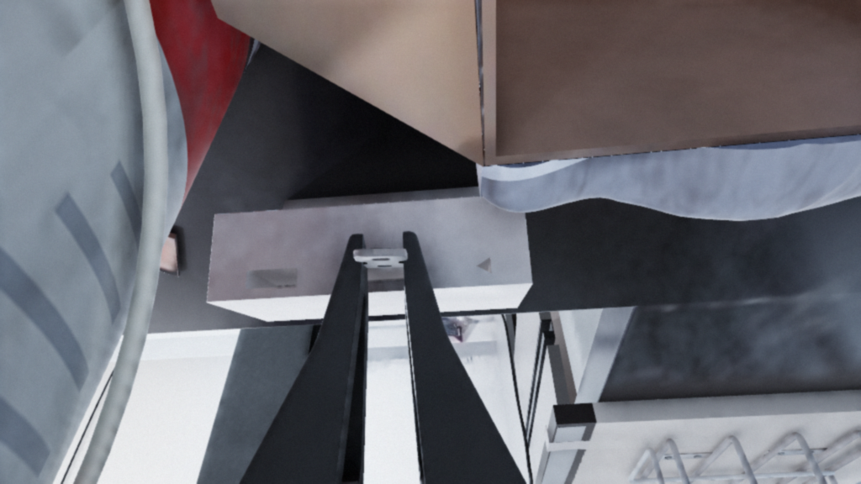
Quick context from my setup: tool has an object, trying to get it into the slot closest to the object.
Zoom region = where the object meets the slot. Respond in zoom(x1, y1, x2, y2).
zoom(310, 180, 440, 310)
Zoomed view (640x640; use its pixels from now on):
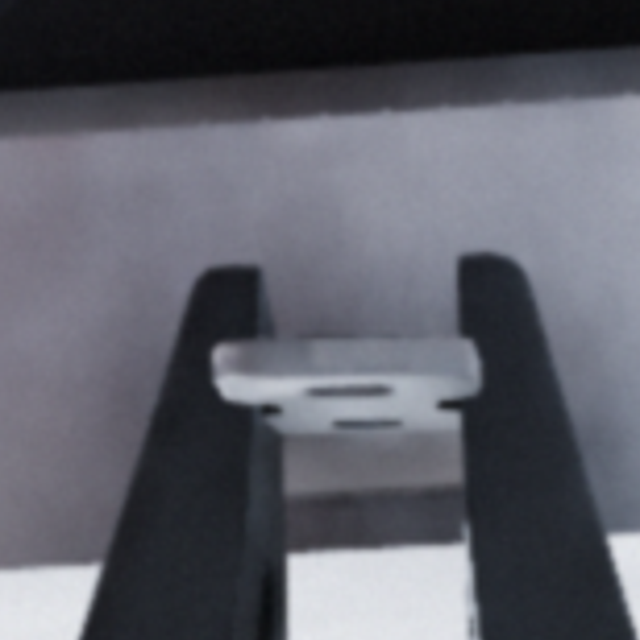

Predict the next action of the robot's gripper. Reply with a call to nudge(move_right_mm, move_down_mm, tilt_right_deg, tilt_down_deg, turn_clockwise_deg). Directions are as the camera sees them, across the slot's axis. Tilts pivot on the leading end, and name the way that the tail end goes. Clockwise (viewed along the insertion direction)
nudge(-3.2, 1.0, -8, -10, -1)
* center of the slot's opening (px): (331, 452)
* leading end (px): (372, 417)
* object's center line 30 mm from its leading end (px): (350, 373)
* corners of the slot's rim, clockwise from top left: (202, 415), (460, 399), (463, 491), (202, 506)
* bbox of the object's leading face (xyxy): [282, 400, 461, 435]
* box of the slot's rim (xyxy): [202, 399, 463, 506]
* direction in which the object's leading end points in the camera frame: [-0.06, 0.11, 0.99]
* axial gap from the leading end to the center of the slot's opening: 4.7 mm
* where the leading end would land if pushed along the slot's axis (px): (385, 436)
